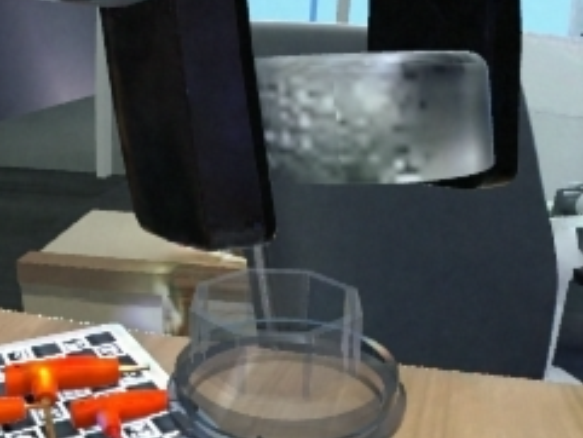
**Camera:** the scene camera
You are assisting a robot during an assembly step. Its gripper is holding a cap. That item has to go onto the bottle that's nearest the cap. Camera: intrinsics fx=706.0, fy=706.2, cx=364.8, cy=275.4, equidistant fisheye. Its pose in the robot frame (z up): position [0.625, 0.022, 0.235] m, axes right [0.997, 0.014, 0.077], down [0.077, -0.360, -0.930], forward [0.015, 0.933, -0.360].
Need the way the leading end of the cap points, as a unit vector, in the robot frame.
[0.11, -0.05, -0.99]
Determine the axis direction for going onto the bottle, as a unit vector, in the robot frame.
[0.00, 0.00, -1.00]
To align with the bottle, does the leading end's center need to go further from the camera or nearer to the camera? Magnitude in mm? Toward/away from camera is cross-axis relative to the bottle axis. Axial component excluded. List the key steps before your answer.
Leading end at [367, 161], bottle at [275, 299]
Gap along the axis ≈ 18.1 mm
Pushed straight on, it lands at [355, 318]
Its miss has a component of 15.2 px nearer to the camera
Scale that way ≈ 3.52 px/mm
Offset = 15.2 / 3.52 = 4.3 mm
=> further, 4.3 mm
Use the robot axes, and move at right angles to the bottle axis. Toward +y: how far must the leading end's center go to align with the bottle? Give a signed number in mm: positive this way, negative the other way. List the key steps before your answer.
Move to the right ≈ -9.3 mm, along [1.00, 0.06, 0.00]
Move further from the camera ≈ 4.3 mm, along [-0.06, 1.00, 0.00]
y: -9.3 × 0.06 + 4.3 × 1.0 = 3.7 mm
=> 3.7
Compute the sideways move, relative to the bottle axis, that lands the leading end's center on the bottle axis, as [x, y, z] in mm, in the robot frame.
[-9.6, 3.8, 0.0]
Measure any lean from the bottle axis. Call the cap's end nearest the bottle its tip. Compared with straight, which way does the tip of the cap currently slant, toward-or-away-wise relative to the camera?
Toward the camera
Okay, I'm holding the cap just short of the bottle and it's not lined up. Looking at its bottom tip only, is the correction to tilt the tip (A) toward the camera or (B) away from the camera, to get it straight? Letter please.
B
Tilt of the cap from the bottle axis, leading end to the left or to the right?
right
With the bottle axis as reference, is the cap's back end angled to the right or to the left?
left
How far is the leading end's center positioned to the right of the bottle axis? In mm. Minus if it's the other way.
9.3
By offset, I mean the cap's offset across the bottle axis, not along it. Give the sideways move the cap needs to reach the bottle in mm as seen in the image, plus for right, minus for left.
-9.3 mm
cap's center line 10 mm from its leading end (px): [364, 66]
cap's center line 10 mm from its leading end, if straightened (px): [375, 66]
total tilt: 7°
